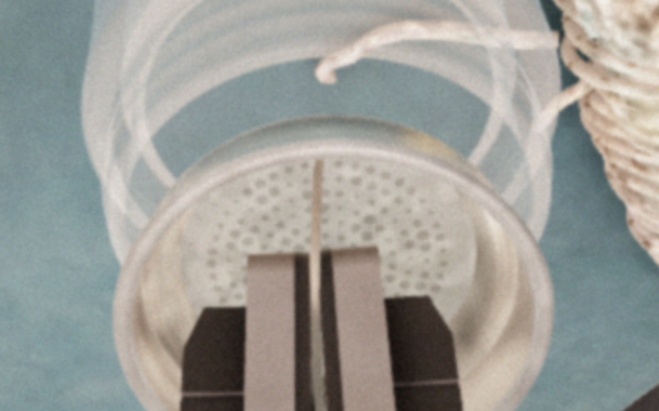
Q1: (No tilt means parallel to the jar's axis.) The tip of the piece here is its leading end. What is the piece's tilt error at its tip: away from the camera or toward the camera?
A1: The tip is off by 12° away from the camera.

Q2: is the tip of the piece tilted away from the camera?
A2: yes

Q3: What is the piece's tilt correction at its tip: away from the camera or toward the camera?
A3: The tip needs 12° toward the camera.
